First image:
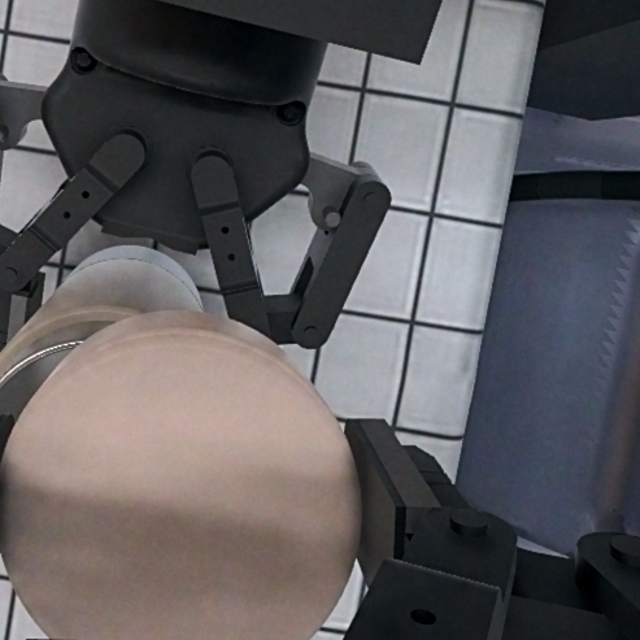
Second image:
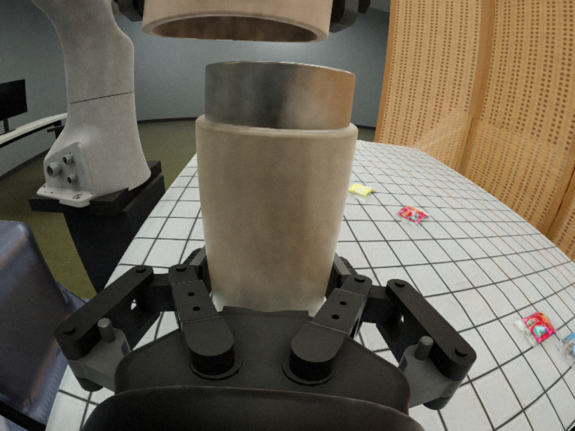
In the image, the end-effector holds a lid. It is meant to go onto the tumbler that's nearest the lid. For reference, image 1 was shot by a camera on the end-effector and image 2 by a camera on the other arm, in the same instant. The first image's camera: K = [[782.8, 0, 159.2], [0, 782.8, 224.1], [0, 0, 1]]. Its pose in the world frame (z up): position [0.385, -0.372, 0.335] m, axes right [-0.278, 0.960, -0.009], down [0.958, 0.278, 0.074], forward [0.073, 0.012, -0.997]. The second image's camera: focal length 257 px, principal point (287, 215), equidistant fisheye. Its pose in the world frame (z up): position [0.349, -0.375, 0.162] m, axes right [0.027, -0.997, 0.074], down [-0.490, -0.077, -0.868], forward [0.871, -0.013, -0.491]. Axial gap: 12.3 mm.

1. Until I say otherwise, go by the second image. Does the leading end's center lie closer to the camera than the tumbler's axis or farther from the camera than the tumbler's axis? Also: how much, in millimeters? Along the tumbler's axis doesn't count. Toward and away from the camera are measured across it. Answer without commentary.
closer, 7.3 mm

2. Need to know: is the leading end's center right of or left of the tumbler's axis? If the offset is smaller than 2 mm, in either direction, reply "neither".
left

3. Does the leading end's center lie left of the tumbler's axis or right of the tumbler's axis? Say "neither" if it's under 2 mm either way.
left

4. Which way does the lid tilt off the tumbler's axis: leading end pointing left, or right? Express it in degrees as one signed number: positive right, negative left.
-2

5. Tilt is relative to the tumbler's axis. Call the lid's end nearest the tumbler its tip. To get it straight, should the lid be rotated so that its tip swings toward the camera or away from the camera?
Toward the camera

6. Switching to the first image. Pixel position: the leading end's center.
(178, 465)

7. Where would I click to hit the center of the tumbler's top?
(94, 465)

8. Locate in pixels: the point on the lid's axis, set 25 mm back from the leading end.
(176, 514)

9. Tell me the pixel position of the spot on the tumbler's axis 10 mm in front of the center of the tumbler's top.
(89, 483)

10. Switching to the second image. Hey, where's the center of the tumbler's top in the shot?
(280, 67)

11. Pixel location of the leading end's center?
(235, 31)

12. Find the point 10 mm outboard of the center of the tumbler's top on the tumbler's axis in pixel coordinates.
(282, 42)

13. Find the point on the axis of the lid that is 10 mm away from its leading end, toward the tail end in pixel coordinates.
(237, 5)

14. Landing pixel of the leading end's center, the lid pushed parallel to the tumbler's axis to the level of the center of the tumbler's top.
(233, 64)

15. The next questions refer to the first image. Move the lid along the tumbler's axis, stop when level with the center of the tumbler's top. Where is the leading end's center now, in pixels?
(177, 444)

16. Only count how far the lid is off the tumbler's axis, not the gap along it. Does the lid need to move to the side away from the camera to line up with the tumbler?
Yes
